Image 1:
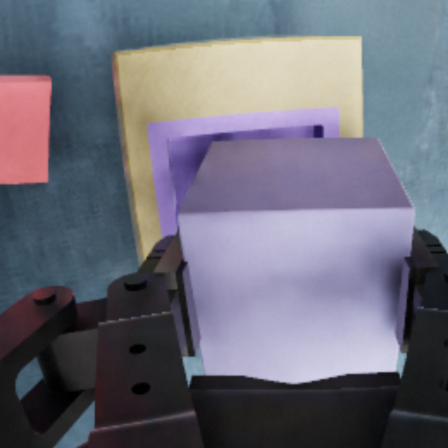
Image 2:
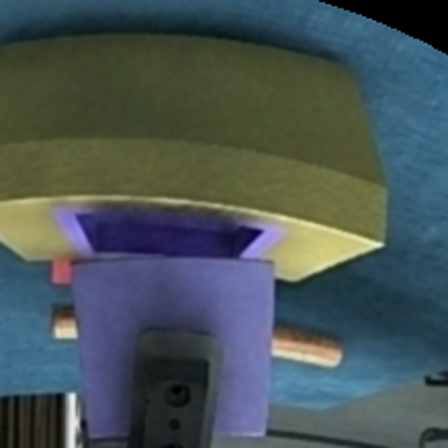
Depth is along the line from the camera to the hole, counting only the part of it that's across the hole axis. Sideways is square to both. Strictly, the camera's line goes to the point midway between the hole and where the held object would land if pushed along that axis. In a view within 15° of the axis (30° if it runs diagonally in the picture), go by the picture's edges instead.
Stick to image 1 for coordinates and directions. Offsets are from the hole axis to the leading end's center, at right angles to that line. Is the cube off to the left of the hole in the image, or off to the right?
It's off to the right.
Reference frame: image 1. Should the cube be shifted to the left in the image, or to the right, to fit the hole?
It should be shifted to the left.
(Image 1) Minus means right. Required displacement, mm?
12.3 mm
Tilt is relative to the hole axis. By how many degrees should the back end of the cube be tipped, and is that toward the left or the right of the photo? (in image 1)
13°, toward the right.
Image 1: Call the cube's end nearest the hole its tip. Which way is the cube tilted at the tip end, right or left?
Right
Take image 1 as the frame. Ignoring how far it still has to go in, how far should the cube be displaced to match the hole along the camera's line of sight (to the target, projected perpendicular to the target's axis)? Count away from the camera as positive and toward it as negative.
-5.8 mm
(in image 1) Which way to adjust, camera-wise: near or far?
Near.
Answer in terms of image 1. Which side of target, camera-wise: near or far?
Far.
